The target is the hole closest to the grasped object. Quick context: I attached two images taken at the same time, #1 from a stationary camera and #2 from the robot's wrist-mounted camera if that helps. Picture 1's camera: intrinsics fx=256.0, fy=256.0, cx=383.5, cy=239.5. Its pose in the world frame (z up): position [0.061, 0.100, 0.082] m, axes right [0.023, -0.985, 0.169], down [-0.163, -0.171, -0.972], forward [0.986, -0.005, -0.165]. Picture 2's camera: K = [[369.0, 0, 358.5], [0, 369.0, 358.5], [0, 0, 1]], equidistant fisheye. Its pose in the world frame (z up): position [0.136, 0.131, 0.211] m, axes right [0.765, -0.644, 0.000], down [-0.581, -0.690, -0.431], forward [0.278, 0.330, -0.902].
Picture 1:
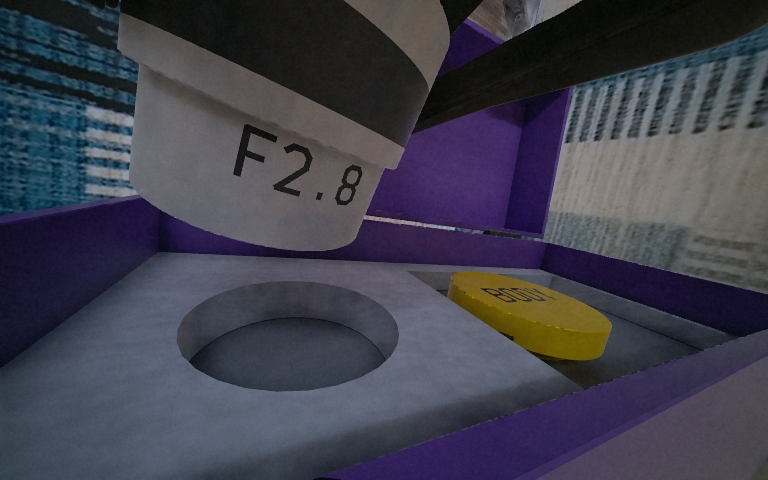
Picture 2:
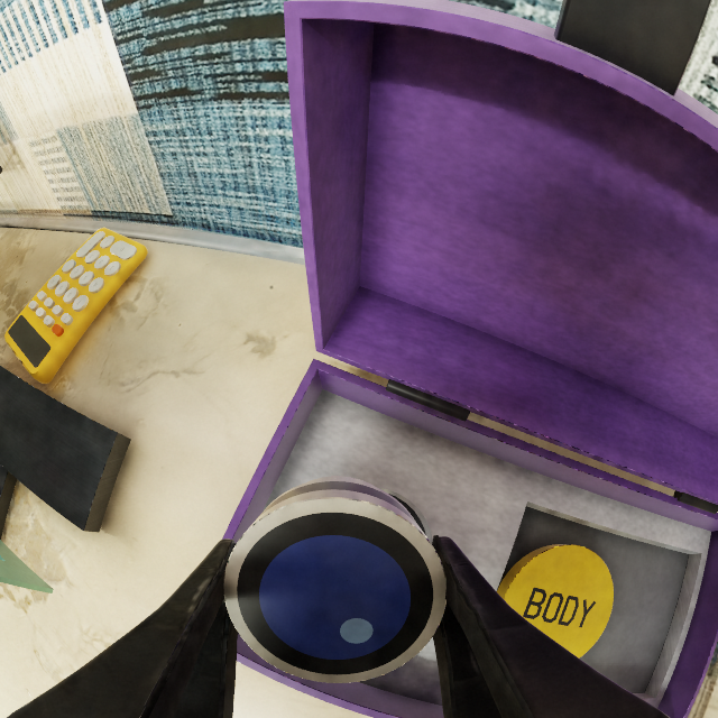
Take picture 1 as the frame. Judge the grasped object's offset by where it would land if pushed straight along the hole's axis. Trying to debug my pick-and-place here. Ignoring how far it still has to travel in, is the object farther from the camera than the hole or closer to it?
Closer

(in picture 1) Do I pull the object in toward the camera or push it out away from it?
Push it out away from the camera, 1 mm.

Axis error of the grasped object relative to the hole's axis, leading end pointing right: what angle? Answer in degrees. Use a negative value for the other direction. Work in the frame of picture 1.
-10.0

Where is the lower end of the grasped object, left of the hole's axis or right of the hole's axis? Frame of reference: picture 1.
Left

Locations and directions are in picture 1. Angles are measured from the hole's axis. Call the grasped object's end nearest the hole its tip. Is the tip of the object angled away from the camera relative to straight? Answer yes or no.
yes

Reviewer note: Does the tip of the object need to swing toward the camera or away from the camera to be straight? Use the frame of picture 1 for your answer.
The tip needs to swing 13.5° toward the camera.
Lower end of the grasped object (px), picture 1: [265, 201]
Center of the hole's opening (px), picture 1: [302, 316]
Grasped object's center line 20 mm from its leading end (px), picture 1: [287, 121]
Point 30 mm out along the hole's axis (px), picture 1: [315, 216]
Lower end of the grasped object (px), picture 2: [337, 541]
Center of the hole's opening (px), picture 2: [368, 550]
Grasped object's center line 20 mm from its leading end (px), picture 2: [336, 563]
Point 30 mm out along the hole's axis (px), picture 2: [370, 555]
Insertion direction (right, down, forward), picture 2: [0.00, 0.43, 0.90]
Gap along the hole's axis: 32 mm
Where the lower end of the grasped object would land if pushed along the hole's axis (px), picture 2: [341, 538]
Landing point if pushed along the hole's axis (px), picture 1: [254, 318]
